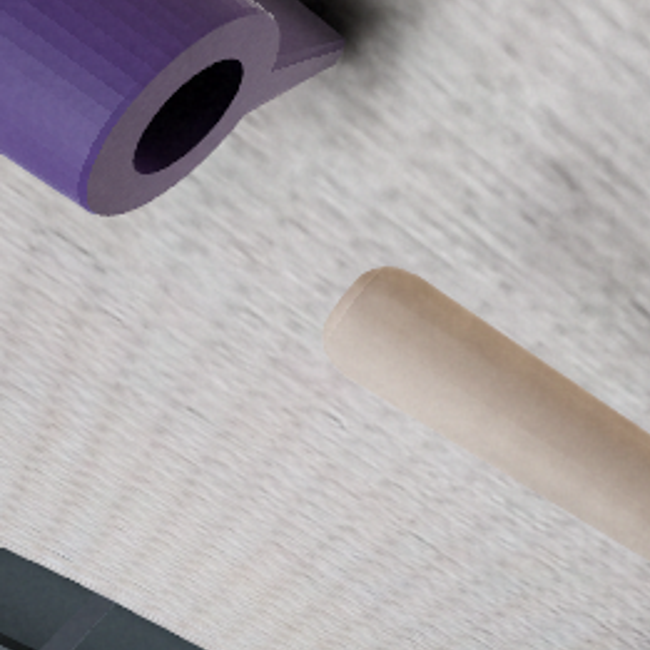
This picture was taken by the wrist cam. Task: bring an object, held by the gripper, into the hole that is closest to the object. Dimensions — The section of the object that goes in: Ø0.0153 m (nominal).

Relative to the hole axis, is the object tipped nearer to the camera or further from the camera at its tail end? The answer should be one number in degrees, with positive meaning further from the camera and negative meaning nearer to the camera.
-0.5
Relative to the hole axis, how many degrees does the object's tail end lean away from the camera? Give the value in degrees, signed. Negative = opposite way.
-0.5
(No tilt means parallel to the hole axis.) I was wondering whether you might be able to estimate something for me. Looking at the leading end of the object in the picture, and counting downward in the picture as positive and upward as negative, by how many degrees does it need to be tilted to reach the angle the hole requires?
-3.3°
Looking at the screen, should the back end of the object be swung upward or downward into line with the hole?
downward
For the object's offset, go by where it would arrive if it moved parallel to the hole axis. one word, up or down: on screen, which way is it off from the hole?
down
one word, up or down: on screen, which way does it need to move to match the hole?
up
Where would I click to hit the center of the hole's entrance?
[190, 117]
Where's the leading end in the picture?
[344, 300]
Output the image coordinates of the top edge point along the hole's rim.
[241, 62]
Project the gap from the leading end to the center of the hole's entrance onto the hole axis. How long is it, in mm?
23.8 mm
